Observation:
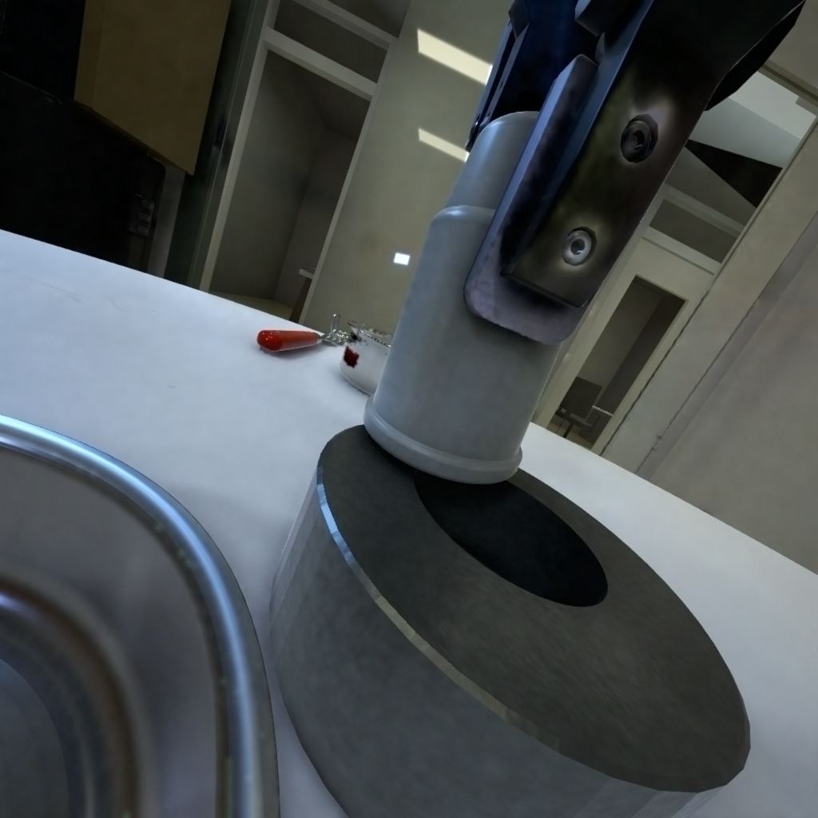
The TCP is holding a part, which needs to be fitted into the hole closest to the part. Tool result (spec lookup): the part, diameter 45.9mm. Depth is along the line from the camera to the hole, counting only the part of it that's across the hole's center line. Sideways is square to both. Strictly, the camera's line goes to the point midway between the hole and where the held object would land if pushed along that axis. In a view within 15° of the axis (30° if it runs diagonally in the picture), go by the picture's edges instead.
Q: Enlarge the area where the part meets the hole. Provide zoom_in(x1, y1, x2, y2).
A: zoom_in(270, 250, 780, 760)
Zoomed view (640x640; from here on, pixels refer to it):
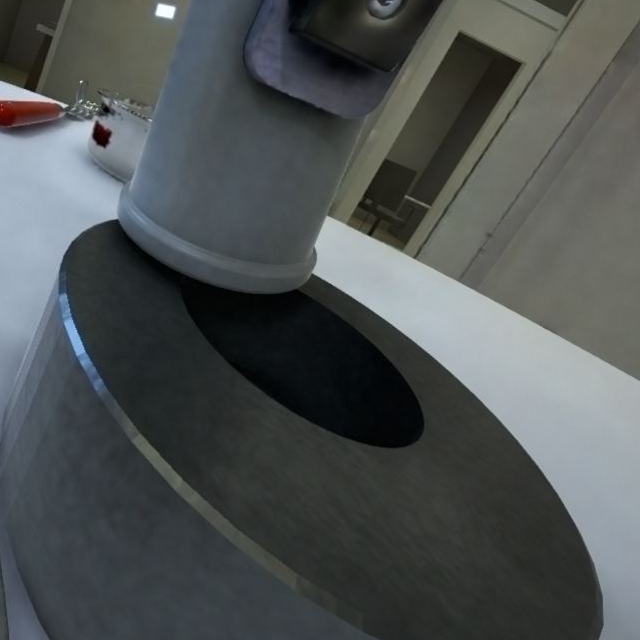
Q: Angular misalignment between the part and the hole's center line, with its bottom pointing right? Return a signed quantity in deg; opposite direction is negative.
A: +5
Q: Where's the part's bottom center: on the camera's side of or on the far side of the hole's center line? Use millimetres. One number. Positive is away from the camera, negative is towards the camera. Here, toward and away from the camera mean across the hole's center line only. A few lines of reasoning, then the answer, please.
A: Bottom at (212, 234), hole at (294, 332)
Gap along the axis ≈ 4.7 mm
Pushed straight in, it lands at (203, 251)
Its miss has a component of 24.1 px away from the camera
Scale that way ≈ 1.73 px/mm
Offset = 24.1 / 1.73 = 13.9 mm
Final answer: +13.9
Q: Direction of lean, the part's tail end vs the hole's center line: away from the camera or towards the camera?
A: Towards
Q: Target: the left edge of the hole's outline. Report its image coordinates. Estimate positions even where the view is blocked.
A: (187, 269)
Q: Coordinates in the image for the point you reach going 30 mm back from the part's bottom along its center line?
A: (258, 109)
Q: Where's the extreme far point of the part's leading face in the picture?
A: (235, 209)
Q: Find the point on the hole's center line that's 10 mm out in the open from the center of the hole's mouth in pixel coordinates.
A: (320, 288)
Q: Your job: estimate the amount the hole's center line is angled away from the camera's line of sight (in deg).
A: 67 deg
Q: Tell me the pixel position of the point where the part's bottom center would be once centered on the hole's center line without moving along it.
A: (306, 311)
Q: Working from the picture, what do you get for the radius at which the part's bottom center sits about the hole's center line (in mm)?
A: 27.6 mm
